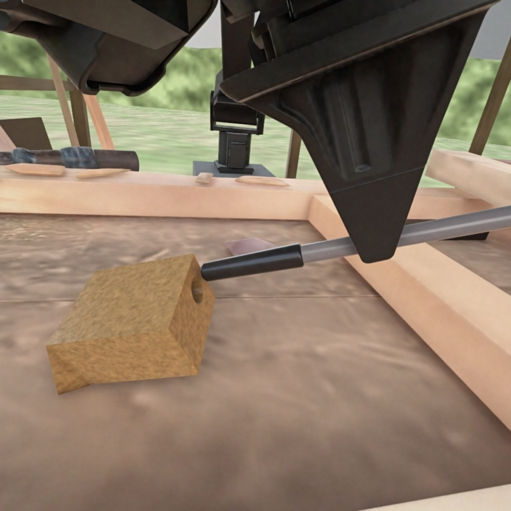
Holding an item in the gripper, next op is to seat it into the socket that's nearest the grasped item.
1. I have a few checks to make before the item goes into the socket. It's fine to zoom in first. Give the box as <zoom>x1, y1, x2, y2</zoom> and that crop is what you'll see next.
<zoom>160, 220, 290, 350</zoom>
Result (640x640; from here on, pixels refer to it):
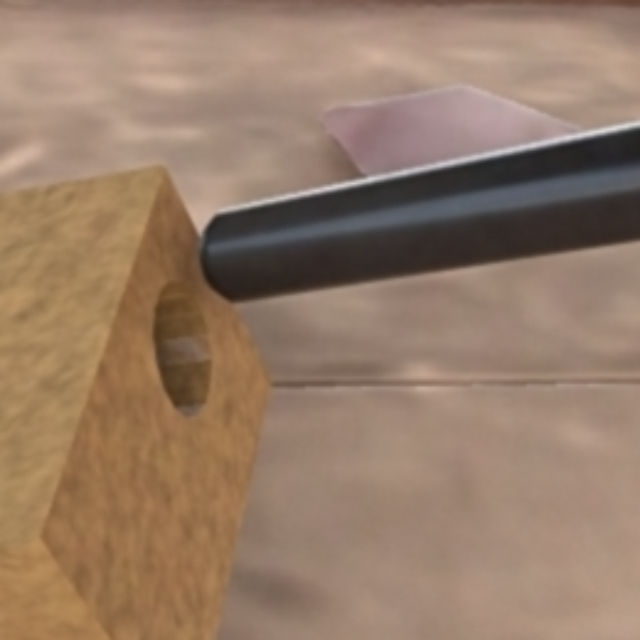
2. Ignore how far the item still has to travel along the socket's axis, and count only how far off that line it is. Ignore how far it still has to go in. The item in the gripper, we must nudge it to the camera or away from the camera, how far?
Away from the camera, 0.9 mm.
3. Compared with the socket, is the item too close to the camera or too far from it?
Too close
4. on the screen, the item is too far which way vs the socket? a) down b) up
b
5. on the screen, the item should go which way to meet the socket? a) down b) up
a
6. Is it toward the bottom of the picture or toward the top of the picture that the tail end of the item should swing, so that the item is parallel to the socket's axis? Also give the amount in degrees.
Down, 1.0 degrees
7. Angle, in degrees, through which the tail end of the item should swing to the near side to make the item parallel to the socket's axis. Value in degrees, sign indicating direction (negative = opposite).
-1.5
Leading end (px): (213,260)
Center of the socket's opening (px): (183,348)
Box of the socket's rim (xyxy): [152, 280, 211, 416]
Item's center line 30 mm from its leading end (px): (542,199)
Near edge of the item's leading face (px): (193,262)
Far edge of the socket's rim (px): (210,342)
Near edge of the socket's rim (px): (154,354)
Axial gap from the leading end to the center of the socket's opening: 4.4 mm
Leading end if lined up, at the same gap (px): (229,341)
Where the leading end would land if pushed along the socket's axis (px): (167,267)
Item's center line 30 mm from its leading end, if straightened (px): (545,206)
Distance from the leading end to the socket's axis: 7.3 mm
